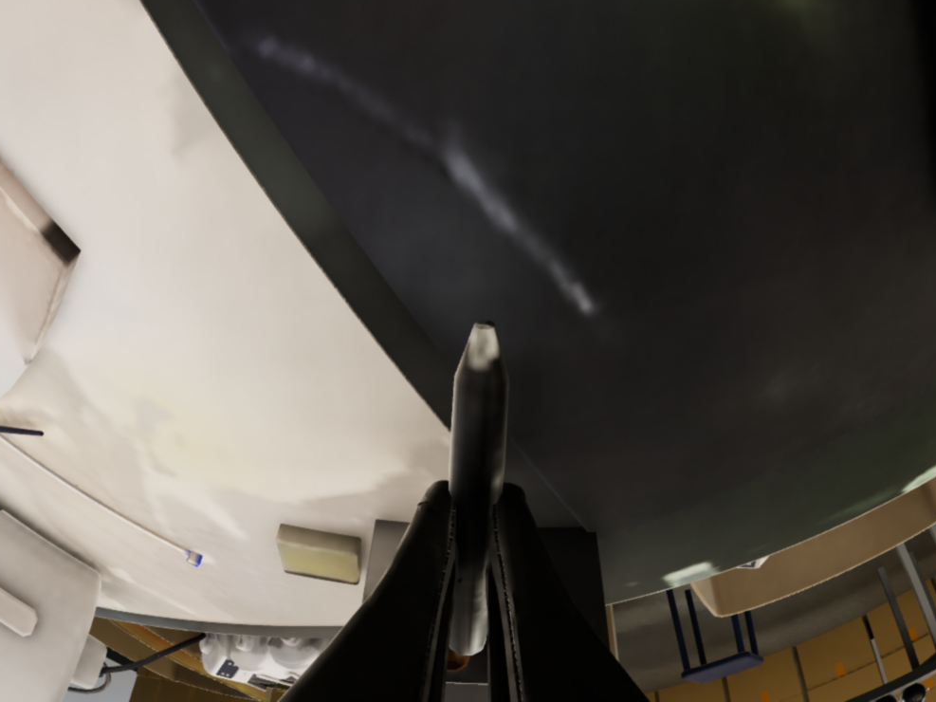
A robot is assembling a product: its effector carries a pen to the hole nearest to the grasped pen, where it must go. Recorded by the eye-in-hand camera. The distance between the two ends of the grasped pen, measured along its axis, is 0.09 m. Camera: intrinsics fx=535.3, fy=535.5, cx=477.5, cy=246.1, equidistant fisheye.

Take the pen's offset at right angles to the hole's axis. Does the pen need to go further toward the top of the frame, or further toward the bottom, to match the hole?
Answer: Further toward the top
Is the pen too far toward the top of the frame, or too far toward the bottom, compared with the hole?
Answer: Too far toward the bottom
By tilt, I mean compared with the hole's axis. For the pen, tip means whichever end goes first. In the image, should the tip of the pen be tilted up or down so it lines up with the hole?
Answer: up
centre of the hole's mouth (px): [450, 654]
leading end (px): [466, 639]
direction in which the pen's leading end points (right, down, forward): [-0.04, 0.94, 0.34]
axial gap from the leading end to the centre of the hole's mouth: 35 mm
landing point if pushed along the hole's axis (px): [462, 670]
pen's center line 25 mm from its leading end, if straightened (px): [470, 607]
